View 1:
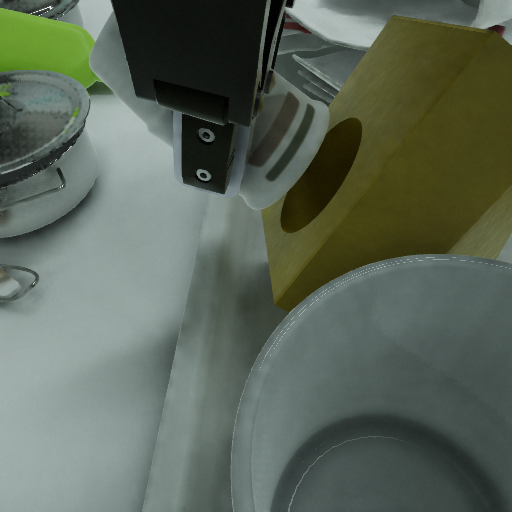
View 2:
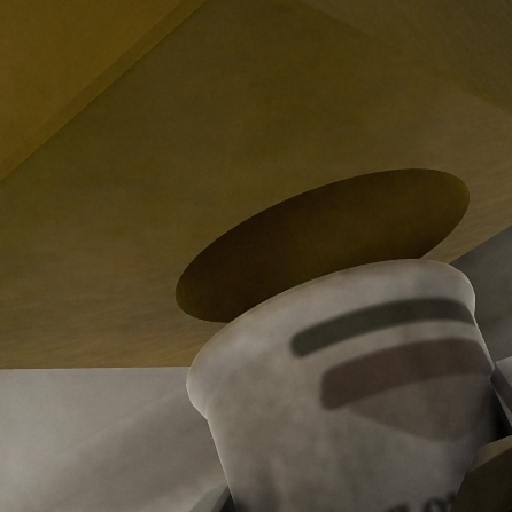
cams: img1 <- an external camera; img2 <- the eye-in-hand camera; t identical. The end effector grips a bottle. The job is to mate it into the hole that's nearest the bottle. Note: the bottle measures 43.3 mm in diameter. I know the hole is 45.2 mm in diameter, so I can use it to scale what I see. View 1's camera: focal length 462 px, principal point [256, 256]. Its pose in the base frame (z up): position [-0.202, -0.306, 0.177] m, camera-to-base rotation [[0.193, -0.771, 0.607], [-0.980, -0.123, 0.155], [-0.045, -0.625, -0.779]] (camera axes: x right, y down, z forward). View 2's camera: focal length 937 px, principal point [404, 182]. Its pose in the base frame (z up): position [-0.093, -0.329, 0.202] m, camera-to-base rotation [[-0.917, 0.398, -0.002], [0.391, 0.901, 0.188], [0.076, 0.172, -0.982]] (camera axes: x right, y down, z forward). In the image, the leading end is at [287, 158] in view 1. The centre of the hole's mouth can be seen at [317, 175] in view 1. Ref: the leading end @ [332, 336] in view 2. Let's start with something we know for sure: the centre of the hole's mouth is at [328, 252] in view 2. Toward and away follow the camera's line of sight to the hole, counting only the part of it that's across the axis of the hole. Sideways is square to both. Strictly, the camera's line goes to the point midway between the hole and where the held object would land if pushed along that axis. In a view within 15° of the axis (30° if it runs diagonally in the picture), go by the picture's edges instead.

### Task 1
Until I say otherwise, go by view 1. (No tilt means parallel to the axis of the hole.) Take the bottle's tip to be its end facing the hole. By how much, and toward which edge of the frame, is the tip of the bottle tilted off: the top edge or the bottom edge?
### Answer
4° toward the bottom edge

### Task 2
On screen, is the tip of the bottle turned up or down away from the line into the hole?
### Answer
down

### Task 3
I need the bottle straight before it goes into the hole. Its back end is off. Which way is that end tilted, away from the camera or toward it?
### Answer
Toward the camera.

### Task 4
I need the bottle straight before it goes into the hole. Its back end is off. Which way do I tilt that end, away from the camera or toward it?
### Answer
Away from the camera.

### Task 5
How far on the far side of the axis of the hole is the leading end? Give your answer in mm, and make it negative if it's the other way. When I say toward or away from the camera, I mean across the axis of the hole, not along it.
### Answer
5.7
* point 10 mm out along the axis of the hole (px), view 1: [294, 160]
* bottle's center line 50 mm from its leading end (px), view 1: [164, 67]
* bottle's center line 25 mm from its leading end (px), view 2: [392, 501]
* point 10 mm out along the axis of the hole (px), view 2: [351, 313]
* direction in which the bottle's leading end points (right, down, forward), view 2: [-0.36, -0.81, 0.47]
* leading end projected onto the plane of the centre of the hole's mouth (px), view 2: [307, 271]
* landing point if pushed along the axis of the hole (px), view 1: [312, 173]

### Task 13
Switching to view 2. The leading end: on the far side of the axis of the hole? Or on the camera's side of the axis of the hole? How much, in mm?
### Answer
far side, 4.3 mm

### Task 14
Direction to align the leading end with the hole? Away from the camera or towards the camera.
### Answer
towards
